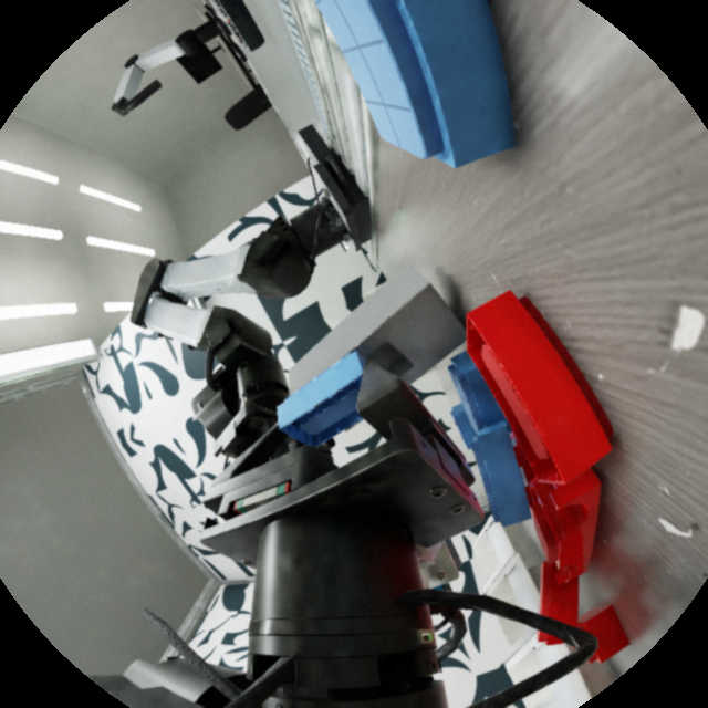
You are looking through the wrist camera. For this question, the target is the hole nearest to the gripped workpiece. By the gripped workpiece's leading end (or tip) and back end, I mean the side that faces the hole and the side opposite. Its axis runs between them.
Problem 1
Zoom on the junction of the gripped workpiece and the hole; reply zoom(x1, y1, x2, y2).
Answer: zoom(150, 220, 440, 510)
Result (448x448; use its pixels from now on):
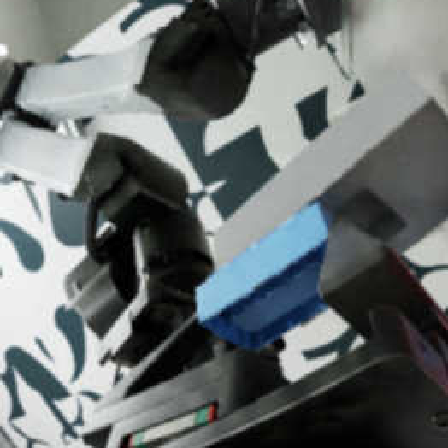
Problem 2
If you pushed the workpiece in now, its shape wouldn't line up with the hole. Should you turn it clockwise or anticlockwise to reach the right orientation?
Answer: Turn it anticlockwise.
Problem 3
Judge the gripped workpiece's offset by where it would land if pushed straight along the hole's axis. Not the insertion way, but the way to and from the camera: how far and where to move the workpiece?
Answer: 11.9 mm farther from the camera
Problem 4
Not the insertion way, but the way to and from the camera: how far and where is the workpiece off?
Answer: 11.9 mm too close to the camera
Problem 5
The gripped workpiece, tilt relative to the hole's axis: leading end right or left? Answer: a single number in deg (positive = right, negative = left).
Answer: -1
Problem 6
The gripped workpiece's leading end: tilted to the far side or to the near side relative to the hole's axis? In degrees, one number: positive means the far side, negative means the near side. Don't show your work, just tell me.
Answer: -1
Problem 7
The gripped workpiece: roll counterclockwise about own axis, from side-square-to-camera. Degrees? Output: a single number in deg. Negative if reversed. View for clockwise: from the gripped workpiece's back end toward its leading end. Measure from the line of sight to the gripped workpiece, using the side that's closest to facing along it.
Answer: 31
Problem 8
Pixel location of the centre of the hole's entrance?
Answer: (331, 251)
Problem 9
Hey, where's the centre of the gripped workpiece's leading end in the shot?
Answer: (275, 258)
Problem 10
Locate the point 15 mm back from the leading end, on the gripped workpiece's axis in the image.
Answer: (281, 284)
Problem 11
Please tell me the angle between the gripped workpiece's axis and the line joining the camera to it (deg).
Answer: 45
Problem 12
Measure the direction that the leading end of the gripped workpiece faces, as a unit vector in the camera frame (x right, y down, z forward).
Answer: [-0.21, -0.61, 0.76]
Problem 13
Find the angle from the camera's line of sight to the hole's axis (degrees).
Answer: 46
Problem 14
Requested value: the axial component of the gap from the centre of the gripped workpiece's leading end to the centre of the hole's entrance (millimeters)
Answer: 6.9
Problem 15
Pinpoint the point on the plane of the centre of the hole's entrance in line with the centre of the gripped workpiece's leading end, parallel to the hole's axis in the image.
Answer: (273, 247)
